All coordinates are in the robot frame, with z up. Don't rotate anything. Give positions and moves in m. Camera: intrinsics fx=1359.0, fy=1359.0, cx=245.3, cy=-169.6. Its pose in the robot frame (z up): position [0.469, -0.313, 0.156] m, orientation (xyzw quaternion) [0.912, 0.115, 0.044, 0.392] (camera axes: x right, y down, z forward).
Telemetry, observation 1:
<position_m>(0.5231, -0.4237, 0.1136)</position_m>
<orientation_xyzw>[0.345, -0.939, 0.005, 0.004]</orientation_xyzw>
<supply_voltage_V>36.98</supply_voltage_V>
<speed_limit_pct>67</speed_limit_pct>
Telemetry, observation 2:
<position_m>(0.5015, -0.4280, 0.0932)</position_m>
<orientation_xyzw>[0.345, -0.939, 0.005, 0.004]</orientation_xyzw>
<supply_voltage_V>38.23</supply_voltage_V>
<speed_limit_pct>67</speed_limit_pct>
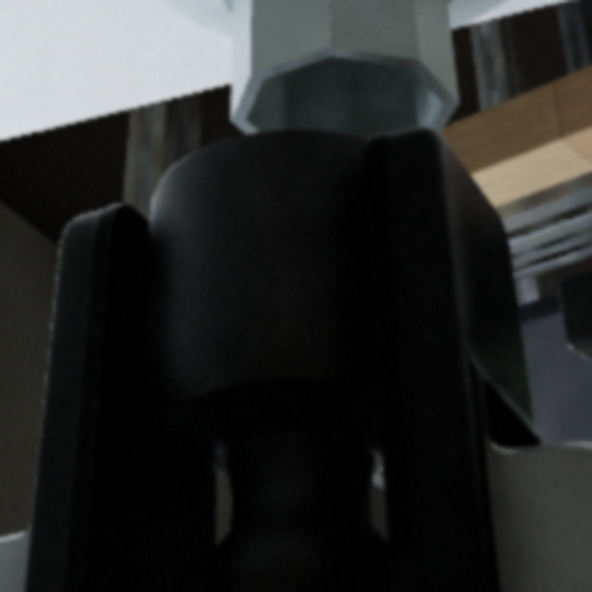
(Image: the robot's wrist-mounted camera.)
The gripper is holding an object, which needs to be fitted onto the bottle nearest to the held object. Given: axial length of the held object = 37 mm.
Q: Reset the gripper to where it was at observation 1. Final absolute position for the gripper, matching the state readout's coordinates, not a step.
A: (0.5231, -0.4237, 0.1136)
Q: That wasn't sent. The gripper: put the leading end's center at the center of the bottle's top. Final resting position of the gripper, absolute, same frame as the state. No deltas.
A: (0.5054, -0.4226, 0.0861)
